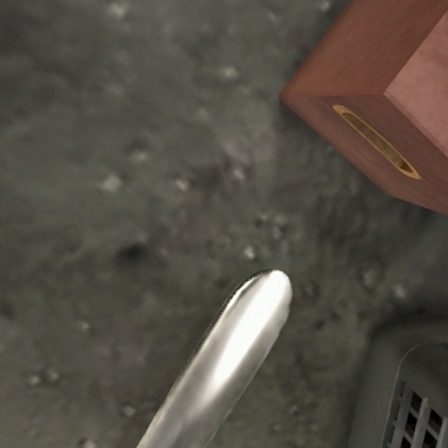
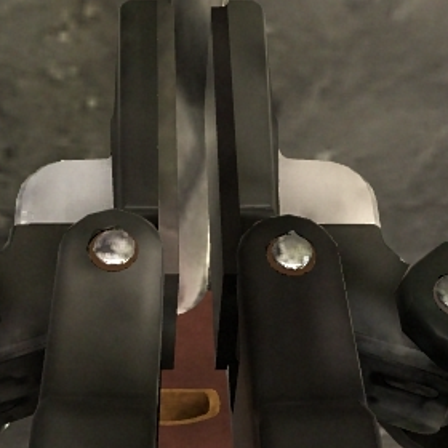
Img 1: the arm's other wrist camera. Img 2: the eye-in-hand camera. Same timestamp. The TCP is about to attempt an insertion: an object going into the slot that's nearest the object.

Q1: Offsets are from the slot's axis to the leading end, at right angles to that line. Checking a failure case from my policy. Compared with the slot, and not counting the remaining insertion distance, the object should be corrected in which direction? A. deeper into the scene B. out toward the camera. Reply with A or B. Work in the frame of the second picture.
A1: A
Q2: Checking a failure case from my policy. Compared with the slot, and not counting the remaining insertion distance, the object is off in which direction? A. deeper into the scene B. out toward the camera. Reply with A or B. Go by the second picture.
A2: B
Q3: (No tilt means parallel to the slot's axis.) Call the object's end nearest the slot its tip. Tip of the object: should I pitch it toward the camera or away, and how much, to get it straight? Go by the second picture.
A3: Toward, 12°
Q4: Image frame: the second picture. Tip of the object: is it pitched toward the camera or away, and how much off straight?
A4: Away, 12°
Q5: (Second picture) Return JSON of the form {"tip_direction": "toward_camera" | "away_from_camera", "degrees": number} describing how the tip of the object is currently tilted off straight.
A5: {"tip_direction": "away_from_camera", "degrees": 12}
